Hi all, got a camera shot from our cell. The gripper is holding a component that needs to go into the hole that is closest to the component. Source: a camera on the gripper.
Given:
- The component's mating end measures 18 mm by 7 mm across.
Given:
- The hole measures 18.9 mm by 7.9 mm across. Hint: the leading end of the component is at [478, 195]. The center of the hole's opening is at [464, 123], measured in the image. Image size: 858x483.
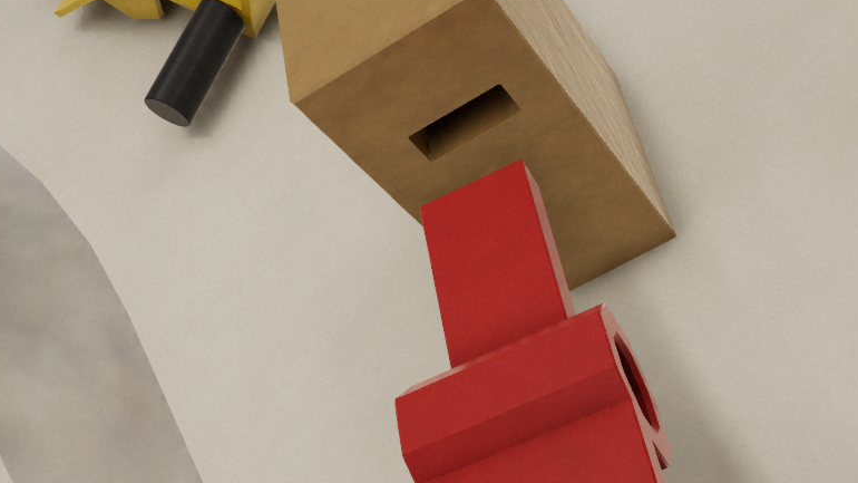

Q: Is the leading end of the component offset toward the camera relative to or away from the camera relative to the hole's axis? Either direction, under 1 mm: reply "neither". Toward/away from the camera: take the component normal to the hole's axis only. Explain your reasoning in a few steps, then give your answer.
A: Leading end at [478, 195], hole at [464, 123]
Gap along the axis ≈ 23.5 mm
Pushed straight in, it lands at [453, 96]
Its miss has a component of 29.8 px toward the camera
Scale that way ≈ 4.28 px/mm
Offset = 29.8 / 4.28 = 7.0 mm
Answer: toward
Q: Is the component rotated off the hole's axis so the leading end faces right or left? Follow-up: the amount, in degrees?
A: right, 1 deg
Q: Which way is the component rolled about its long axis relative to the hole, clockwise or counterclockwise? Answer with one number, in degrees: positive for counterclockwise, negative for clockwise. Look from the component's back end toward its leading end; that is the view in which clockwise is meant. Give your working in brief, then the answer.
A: Across its leading end, its midline runs from [428, 219] to [530, 171]
Matched to the hole, that would run from [431, 222] to [527, 168]
So it's rolled about 6° clockwise
Answer: -6
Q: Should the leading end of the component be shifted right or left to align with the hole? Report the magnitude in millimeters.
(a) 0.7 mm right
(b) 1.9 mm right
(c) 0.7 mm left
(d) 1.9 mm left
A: a
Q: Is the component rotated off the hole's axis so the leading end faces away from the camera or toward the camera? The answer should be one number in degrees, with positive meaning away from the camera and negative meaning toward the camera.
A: +4
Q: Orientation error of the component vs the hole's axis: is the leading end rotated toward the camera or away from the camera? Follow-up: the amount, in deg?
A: away, 4 deg
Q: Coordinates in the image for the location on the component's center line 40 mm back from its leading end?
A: [526, 392]
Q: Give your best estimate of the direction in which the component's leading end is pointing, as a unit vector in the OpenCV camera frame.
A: [-0.16, -0.74, 0.65]
